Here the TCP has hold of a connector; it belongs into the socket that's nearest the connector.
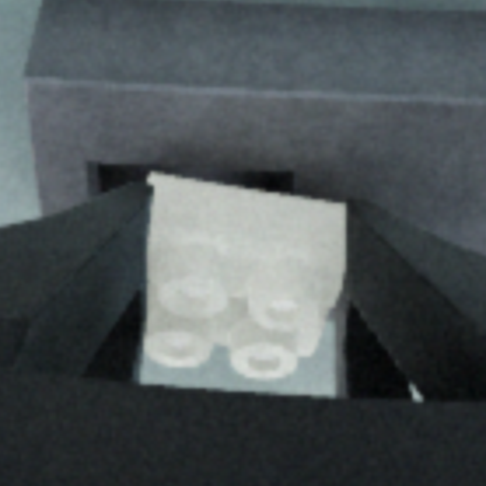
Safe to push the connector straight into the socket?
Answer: No. Twist the connector 10.3 degrees anticlockwise, as seen from its rear end. Shift the connector 5.3 mm to the left. Then push it straight in.
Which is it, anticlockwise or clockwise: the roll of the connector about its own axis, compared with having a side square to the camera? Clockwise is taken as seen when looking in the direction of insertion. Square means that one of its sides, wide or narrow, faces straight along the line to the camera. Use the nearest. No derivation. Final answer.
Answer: Clockwise
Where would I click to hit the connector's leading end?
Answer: (234, 235)
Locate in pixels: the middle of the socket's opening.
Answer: (191, 228)
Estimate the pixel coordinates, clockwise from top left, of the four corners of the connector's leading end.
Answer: (151, 165), (348, 197), (307, 295), (127, 267)
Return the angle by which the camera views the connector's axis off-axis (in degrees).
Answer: 51.1
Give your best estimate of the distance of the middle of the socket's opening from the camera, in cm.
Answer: 15.9 cm
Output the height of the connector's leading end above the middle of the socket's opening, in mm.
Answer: 1.0
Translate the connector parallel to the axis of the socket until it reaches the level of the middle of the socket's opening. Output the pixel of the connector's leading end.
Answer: (234, 228)
